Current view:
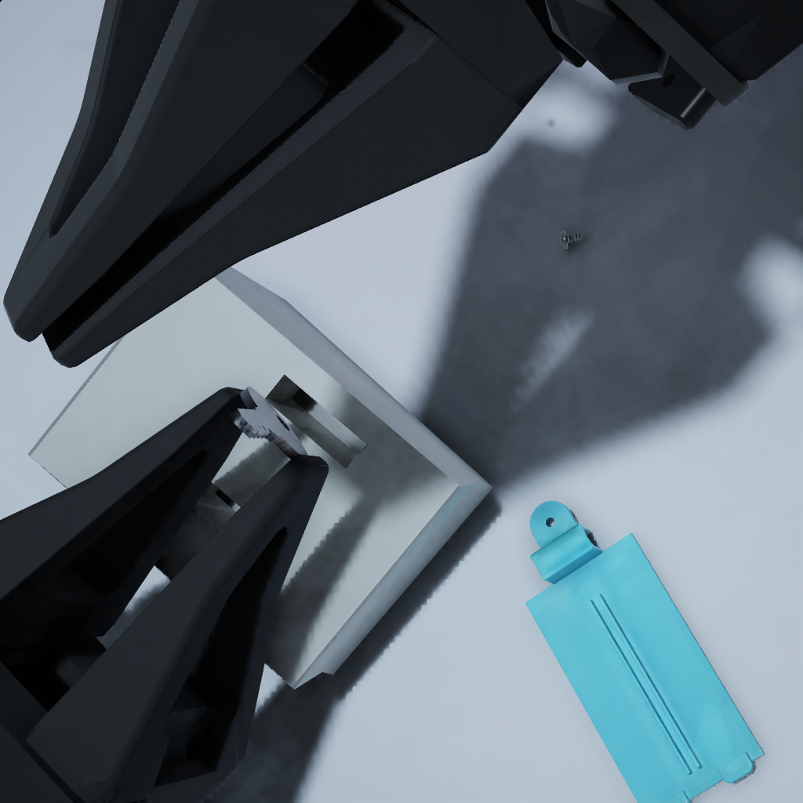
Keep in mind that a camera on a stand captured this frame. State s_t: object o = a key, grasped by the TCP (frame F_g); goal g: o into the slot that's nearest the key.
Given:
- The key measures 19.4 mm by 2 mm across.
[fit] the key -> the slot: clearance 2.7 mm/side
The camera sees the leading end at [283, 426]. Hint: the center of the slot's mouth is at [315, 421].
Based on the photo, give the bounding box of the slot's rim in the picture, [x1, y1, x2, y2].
[264, 374, 366, 469]
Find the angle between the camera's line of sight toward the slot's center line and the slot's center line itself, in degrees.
13°
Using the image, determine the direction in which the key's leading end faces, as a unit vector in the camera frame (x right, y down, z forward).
[0.14, 0.04, 0.99]
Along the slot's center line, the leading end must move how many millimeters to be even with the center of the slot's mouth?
Unclear when looking along the axis: roughly 18 to 64 mm. A side view would help.
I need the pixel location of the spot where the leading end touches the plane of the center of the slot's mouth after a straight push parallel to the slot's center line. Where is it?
[316, 423]
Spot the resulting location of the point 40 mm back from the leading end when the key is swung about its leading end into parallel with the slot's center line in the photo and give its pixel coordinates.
[231, 430]
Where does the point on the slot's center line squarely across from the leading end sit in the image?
[282, 423]
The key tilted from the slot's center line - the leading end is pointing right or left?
left
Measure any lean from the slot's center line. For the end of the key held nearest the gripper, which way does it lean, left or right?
right
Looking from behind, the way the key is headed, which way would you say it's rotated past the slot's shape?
Clockwise.
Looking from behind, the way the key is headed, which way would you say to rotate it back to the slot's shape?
Counterclockwise.
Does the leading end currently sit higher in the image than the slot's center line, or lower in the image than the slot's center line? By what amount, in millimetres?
lower, 0.5 mm
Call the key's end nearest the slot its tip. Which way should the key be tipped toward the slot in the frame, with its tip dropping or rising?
rising
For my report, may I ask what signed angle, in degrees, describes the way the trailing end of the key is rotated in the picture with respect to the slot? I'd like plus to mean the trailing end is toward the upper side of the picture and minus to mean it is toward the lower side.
+2°
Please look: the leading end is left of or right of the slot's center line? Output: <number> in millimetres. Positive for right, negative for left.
0.3
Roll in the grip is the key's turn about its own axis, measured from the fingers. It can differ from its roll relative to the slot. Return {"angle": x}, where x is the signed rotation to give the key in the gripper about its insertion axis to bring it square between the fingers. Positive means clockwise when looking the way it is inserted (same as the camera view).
{"angle": -9}
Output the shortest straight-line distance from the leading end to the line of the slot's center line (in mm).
0.6 mm
